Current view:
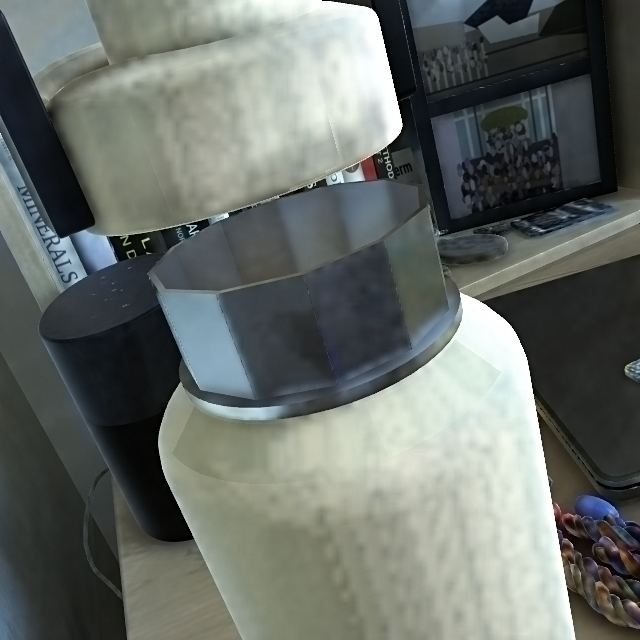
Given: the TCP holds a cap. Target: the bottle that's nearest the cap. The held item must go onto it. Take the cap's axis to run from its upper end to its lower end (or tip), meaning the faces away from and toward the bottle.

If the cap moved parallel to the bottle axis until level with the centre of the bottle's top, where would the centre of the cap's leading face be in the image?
(263, 232)
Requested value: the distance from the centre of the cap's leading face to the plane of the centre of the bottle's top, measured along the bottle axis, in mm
13.7 mm
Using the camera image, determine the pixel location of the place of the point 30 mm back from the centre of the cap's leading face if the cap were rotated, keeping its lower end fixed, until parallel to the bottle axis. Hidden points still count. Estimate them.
(194, 27)
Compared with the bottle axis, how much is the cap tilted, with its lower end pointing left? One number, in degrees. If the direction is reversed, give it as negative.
0
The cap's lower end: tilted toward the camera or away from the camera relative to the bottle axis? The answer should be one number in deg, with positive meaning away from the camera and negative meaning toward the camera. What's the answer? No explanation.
-1
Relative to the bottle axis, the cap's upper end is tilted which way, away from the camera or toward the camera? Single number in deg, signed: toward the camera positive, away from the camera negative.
-1
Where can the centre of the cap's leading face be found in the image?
(243, 174)
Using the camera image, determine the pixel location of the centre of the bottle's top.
(286, 229)
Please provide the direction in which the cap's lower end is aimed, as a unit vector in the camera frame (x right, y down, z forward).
[0.28, 0.88, 0.39]
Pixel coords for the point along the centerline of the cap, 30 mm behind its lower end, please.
(194, 27)
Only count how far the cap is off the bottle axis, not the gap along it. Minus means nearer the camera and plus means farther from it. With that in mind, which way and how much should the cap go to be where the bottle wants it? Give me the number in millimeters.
-3.2 mm
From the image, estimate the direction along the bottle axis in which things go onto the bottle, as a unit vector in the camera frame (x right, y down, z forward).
[0.27, 0.87, 0.41]
